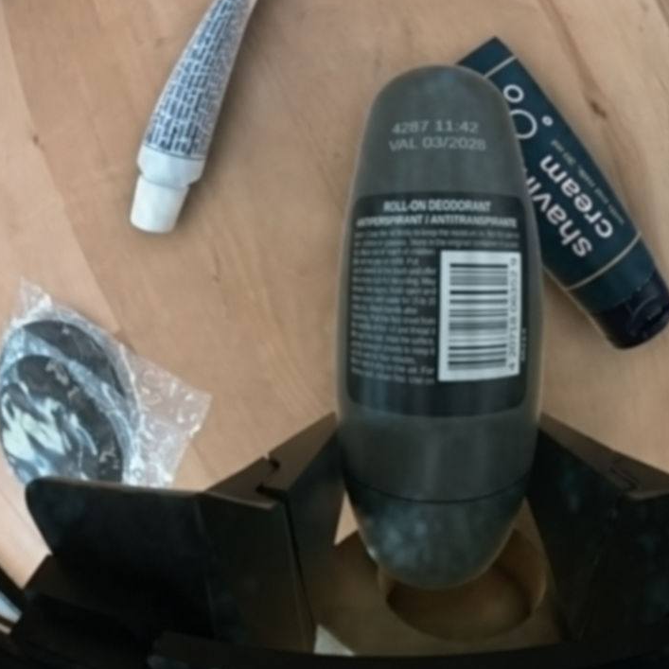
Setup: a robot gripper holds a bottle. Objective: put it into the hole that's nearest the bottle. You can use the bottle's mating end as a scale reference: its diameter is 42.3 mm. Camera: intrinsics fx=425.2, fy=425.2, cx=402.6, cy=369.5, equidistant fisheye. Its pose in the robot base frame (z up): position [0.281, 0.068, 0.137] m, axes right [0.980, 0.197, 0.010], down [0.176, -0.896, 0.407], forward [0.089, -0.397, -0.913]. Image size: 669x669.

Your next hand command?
Tilt the bottle's rear end 8 degrees towards the camera, pivoting on its leading end. Shift the bottle 8.0 mm right and 4.5 mm towards the camera. Then slide it straight in.
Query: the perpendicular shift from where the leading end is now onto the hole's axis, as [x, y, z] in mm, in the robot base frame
[7.1, 1.6, 5.6]
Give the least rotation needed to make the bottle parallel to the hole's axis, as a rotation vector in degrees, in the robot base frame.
[8, 2, 1]
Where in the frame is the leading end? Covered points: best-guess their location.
(433, 550)
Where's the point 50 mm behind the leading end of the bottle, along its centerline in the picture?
(438, 366)
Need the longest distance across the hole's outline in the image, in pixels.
168 px
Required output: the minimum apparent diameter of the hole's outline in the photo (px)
127 px
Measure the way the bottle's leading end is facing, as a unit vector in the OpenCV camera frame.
[0.01, 0.96, 0.28]
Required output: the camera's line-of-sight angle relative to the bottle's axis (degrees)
50 degrees
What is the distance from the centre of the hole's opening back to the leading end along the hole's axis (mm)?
2.2 mm
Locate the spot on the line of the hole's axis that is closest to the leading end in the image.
(463, 564)
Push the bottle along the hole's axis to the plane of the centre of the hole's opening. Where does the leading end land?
(433, 555)
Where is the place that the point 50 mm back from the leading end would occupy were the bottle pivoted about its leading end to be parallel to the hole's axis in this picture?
(438, 377)
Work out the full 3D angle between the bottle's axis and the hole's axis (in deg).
8 degrees
